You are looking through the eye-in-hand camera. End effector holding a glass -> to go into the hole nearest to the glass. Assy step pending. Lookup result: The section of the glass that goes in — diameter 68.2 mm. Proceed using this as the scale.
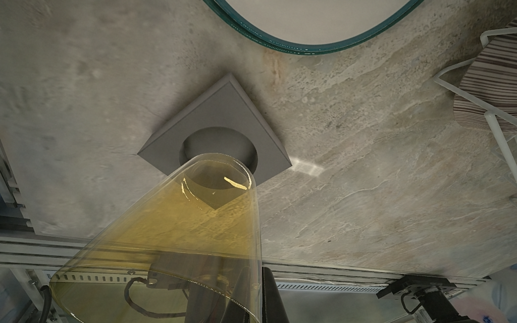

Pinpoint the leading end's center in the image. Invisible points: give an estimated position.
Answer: (219, 184)
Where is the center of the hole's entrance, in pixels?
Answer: (219, 161)
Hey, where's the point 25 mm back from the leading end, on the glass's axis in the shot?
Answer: (210, 206)
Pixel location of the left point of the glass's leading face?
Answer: (183, 177)
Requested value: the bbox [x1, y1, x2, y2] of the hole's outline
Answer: [179, 126, 257, 189]
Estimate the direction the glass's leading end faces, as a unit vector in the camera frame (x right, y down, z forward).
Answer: [0.08, -0.51, 0.86]
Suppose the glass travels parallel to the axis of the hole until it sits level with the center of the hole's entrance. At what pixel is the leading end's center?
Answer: (220, 168)
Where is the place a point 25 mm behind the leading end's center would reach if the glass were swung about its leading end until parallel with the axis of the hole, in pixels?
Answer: (217, 208)
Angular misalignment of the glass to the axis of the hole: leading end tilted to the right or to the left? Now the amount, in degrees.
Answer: 12° right
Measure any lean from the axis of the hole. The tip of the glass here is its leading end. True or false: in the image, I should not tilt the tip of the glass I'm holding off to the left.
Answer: False
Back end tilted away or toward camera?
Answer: toward
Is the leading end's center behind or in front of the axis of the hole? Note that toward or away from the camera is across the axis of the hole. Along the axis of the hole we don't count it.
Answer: behind
